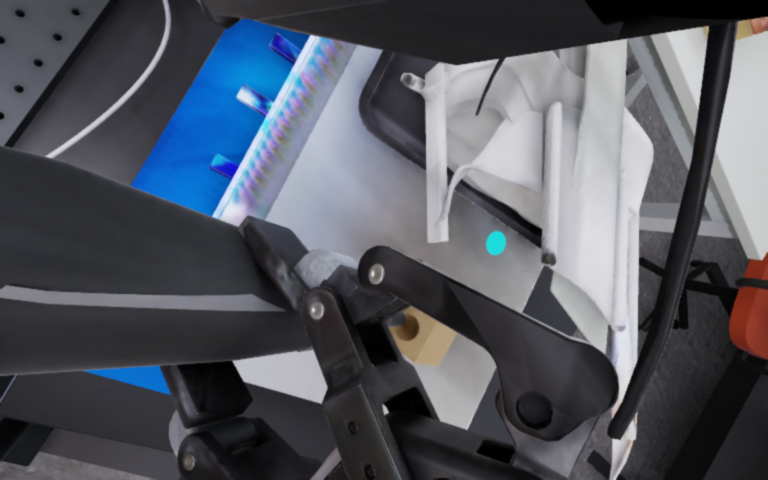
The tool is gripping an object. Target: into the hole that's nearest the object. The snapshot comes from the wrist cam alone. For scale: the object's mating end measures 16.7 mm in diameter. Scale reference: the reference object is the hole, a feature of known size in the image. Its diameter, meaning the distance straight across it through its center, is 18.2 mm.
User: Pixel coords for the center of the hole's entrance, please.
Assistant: (406, 327)
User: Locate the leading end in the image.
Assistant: (399, 318)
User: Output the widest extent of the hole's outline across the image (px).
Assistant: 27
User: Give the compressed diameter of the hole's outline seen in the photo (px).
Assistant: 23
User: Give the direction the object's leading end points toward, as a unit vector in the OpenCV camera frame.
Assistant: [0.47, 0.25, 0.85]
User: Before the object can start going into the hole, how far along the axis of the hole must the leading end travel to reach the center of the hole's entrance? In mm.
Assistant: 9.1 mm
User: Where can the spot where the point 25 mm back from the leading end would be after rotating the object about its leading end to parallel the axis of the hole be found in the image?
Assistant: (380, 312)
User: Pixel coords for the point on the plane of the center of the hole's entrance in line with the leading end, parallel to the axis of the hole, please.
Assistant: (405, 320)
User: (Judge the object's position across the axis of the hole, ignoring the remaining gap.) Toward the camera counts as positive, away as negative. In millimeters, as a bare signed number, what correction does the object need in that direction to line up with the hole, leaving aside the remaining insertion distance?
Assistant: 2.7
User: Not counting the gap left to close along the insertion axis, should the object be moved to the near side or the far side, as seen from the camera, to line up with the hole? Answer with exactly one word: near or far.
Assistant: near
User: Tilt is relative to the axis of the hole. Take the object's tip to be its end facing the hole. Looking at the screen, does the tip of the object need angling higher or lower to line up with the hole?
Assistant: Lower
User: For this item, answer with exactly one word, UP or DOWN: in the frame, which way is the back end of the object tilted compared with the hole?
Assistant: DOWN
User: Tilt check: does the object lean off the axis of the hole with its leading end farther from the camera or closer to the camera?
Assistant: Farther
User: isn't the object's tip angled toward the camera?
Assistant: no
